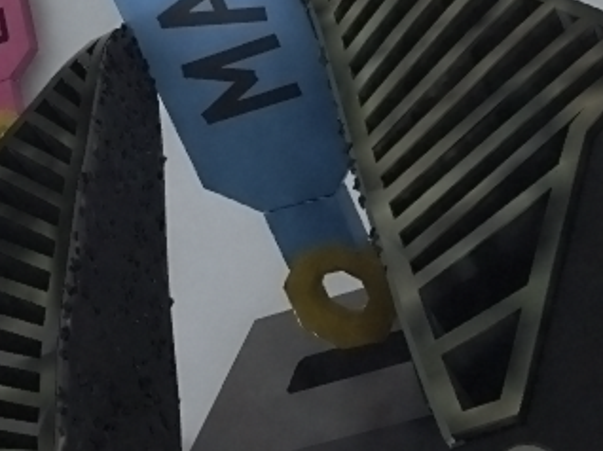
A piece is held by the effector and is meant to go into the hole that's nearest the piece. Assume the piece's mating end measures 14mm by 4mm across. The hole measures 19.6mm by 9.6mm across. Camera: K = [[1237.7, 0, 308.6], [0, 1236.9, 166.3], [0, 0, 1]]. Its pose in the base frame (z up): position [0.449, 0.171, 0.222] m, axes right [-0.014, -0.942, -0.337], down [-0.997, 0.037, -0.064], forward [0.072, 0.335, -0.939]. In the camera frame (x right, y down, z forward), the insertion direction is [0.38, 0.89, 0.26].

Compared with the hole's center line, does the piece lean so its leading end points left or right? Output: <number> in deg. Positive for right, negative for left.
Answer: +1

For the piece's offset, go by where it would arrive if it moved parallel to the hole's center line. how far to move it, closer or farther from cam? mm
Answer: farther, 5.9 mm

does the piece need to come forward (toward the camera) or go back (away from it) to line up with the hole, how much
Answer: back, 5.9 mm

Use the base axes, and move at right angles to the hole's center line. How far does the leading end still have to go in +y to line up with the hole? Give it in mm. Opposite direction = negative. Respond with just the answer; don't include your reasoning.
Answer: +4.0

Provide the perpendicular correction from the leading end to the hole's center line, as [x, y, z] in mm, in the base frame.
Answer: [1.1, 4.0, -4.5]

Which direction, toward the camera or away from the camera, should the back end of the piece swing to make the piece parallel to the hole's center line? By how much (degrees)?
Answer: Away, 1°

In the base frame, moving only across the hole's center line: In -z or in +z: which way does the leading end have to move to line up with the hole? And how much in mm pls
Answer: -z, 4.5 mm

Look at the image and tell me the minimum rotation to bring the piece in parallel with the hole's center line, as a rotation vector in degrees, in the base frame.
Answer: [0, 1, 0]

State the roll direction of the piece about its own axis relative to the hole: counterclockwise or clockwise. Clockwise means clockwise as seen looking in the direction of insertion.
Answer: Clockwise

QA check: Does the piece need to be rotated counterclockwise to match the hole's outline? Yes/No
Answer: Yes

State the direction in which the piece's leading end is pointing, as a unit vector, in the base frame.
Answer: [-0.86, -0.25, -0.45]

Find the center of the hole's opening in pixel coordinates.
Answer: (360, 357)

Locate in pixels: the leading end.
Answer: (367, 338)

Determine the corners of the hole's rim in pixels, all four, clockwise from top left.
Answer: (299, 358), (435, 319), (428, 356), (284, 395)

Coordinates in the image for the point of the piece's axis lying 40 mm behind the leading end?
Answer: (233, 44)

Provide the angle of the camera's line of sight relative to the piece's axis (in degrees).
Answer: 66°

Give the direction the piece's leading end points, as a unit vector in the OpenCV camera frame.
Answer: [0.39, 0.88, 0.28]

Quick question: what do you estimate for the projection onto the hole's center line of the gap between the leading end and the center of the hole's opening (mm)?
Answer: 4.5 mm

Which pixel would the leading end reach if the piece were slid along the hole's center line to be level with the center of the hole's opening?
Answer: (381, 369)

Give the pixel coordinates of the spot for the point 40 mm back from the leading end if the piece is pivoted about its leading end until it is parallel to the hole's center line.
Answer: (237, 41)

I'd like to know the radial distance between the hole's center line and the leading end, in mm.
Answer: 6.1 mm
